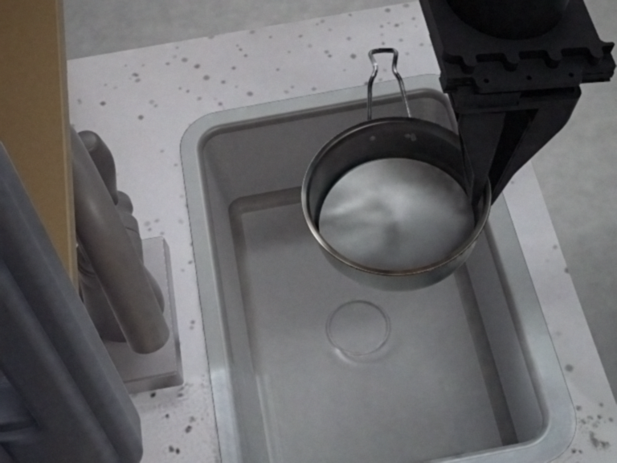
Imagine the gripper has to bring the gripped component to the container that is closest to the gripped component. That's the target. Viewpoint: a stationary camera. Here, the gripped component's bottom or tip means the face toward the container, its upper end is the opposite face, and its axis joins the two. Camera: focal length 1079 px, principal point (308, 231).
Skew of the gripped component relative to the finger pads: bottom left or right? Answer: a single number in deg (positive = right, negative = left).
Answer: 11
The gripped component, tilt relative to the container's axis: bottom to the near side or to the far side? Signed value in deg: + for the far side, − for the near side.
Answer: 2
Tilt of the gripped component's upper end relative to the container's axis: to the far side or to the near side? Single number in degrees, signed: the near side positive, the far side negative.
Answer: 2
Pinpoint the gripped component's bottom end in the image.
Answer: (396, 221)
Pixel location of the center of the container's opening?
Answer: (357, 268)
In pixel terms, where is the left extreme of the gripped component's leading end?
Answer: (315, 225)
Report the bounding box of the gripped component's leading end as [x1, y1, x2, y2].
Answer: [315, 156, 477, 293]
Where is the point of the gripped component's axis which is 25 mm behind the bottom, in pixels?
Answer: (395, 196)
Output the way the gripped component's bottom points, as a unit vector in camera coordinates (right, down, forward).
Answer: [0.08, 0.52, 0.85]
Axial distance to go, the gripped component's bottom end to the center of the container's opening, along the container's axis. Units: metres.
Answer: 0.0490 m
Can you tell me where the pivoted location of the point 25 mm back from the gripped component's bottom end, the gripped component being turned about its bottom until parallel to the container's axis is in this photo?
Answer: (396, 195)
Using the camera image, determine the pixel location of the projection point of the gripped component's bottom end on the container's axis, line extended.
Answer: (354, 221)
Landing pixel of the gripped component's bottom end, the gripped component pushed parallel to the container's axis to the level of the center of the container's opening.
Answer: (396, 269)
